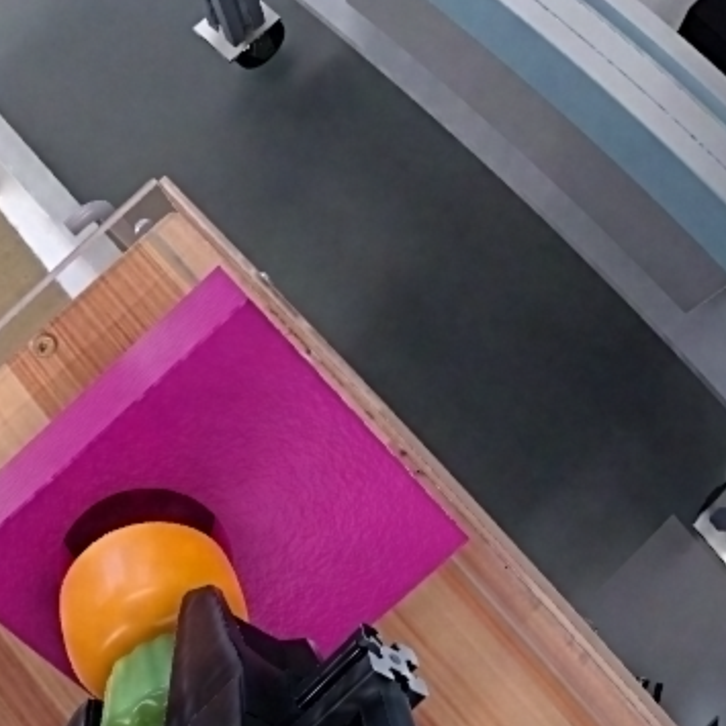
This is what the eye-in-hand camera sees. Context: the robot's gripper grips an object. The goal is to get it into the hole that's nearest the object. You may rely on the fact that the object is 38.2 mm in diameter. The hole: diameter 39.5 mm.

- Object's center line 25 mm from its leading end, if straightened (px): (154, 651)

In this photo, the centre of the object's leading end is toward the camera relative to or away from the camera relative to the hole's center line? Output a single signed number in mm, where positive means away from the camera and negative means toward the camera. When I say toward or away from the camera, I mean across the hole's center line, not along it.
0.6
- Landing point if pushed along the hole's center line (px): (142, 570)
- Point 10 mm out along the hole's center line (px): (148, 590)
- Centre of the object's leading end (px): (145, 586)
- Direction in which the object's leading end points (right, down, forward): [-0.20, -0.42, 0.89]
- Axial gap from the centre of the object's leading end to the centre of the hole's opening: 7.3 mm
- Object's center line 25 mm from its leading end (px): (168, 671)
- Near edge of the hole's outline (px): (133, 488)
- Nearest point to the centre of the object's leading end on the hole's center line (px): (147, 583)
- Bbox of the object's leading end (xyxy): [60, 519, 229, 645]

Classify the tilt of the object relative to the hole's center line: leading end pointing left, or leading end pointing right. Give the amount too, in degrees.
Left, 5°

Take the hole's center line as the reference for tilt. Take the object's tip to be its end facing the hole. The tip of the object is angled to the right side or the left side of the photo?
It is angled to the left side.

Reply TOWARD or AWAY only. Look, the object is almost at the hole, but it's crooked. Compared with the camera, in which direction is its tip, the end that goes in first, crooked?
TOWARD

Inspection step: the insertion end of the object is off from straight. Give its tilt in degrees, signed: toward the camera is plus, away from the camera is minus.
14°
